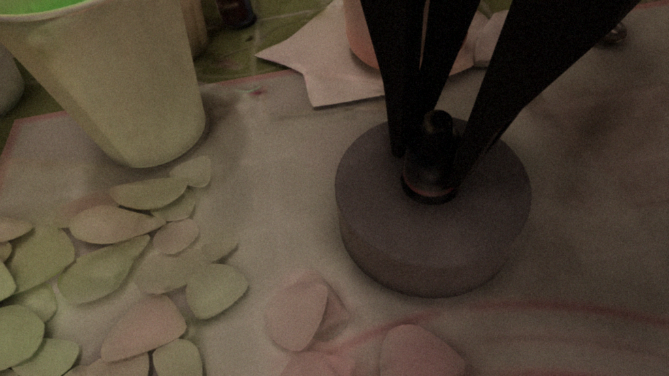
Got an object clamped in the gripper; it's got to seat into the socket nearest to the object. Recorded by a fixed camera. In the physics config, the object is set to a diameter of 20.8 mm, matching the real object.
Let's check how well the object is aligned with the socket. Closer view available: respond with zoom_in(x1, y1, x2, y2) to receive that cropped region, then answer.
zoom_in(370, 80, 520, 230)
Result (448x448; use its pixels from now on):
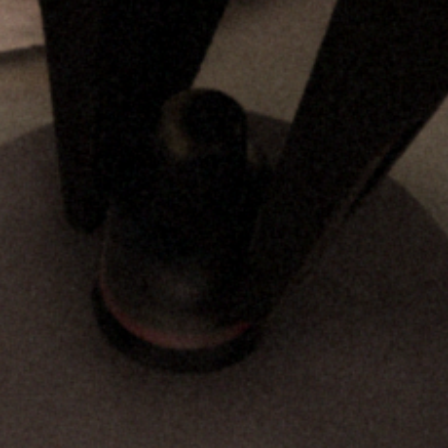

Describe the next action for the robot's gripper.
Tilt the object's rear end 5 deg to the far side, pivoting on its bottom. Then guide it straight in.
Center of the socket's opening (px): (181, 301)
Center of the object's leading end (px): (183, 281)
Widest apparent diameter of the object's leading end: 168 px
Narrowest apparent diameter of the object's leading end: 136 px
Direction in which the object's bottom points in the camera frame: [0.10, 0.54, 0.83]
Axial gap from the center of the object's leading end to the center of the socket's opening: 0.0036 m
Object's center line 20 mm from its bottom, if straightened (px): (199, 171)
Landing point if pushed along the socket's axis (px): (180, 299)
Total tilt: 5 deg
